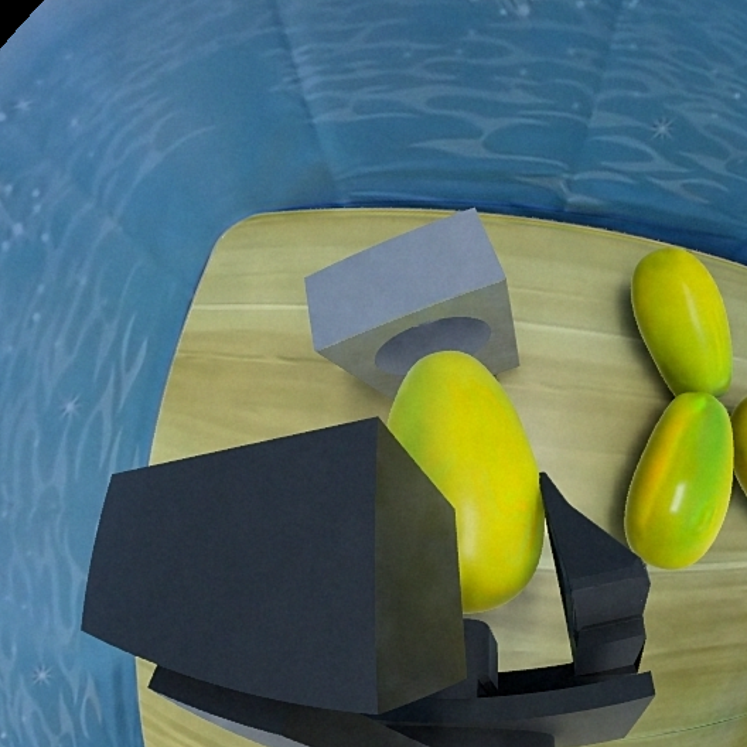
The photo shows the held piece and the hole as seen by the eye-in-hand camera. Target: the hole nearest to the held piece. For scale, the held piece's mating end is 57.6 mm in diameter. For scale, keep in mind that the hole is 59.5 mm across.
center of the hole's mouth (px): (433, 348)
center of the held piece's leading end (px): (444, 365)
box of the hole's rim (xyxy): [375, 317, 490, 374]
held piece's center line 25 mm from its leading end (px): (450, 411)
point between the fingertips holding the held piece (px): (464, 499)
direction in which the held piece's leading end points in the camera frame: [-0.10, -0.88, 0.46]
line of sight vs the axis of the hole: 66°
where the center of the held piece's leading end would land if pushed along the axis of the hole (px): (439, 347)
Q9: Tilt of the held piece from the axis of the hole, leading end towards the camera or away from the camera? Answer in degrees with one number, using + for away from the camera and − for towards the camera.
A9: 12
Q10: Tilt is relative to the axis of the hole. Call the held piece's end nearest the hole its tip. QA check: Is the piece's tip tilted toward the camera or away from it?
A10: The tip is tilted 12° away from the camera.
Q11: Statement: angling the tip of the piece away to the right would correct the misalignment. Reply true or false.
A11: false
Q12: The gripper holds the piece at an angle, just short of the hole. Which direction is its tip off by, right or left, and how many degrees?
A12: Right, 8 degrees
